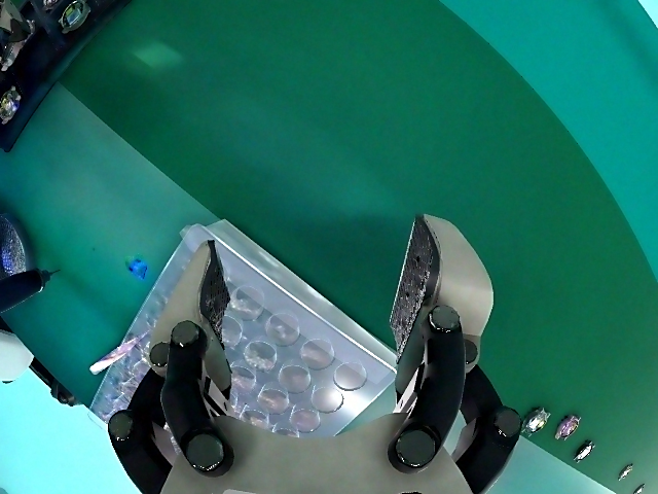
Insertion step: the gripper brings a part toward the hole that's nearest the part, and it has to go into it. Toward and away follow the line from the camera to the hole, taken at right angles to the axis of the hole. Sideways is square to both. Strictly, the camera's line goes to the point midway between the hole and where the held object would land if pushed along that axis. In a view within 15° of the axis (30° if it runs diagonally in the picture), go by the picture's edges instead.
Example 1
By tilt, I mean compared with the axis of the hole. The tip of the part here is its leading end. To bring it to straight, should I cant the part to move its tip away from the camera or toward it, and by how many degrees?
Tip away from the camera, 16.7°
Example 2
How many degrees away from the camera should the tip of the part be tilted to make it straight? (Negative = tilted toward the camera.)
16.7°
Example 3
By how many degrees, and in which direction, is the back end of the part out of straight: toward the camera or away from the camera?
16.7°, away from the camera
